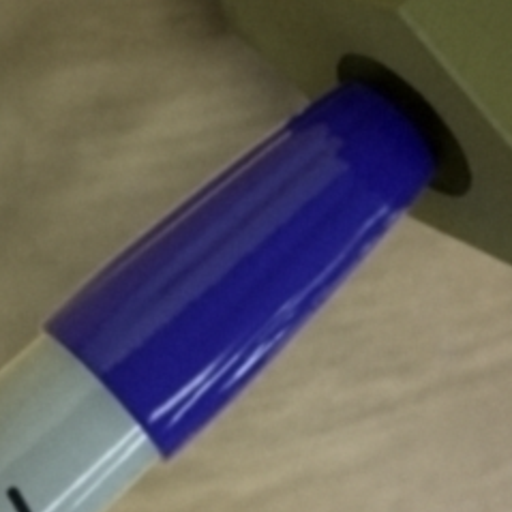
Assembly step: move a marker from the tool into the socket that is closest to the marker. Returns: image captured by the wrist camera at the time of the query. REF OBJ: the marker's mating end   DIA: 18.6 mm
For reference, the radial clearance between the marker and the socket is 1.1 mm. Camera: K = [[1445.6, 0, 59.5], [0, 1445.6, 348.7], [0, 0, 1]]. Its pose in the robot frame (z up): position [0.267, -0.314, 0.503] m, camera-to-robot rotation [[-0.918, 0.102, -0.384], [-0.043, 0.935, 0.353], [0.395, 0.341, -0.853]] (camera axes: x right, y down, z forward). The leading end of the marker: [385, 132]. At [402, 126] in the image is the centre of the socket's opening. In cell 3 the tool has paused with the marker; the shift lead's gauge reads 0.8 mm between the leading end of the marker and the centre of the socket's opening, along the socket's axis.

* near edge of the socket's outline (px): [429, 102]
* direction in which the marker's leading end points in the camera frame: [0.73, -0.67, 0.10]
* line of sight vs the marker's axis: 69°
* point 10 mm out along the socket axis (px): [337, 184]
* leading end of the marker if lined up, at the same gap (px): [397, 131]
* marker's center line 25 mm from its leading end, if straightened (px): [224, 277]
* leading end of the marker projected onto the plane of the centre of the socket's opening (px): [390, 127]
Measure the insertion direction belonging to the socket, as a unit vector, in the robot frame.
[-0.78, -0.63, 0.00]
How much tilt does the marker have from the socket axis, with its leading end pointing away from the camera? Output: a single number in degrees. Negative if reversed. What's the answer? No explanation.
1
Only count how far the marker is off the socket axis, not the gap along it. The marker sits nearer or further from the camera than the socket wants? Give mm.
Further, 3.3 mm.
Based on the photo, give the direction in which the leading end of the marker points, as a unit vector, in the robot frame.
[-0.78, -0.62, -0.03]
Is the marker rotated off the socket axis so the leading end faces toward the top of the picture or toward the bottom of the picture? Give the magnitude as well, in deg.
1° up
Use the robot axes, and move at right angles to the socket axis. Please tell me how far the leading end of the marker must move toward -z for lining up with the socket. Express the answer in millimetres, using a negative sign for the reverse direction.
-3.2
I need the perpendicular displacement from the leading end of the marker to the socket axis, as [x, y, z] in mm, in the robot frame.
[0.7, -0.9, 3.2]
